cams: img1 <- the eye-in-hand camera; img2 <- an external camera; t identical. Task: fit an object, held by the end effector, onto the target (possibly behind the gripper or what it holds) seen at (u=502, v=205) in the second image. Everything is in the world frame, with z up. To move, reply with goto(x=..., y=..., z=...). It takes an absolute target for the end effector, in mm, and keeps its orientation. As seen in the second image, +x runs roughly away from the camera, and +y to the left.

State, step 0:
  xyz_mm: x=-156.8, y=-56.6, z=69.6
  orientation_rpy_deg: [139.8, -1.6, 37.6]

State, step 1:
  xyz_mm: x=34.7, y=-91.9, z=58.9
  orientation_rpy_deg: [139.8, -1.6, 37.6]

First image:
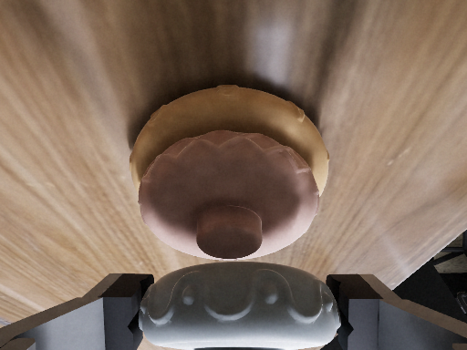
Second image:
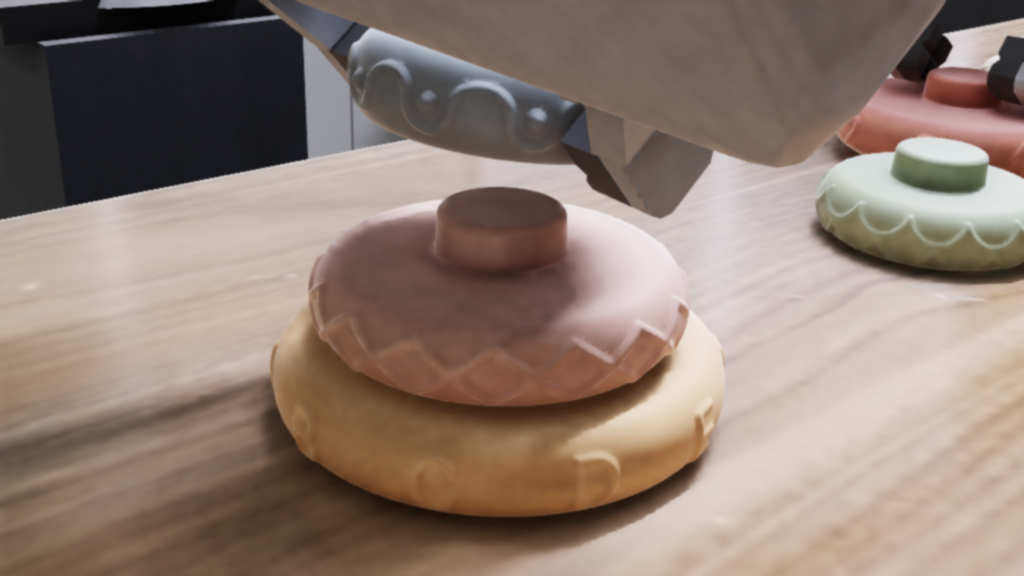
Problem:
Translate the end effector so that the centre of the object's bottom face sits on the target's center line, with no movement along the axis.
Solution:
goto(x=31.0, y=-92.2, z=58.9)
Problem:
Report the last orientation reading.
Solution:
[139.8, -1.6, 37.6]
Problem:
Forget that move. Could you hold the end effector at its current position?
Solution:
goto(x=34.7, y=-91.9, z=58.9)
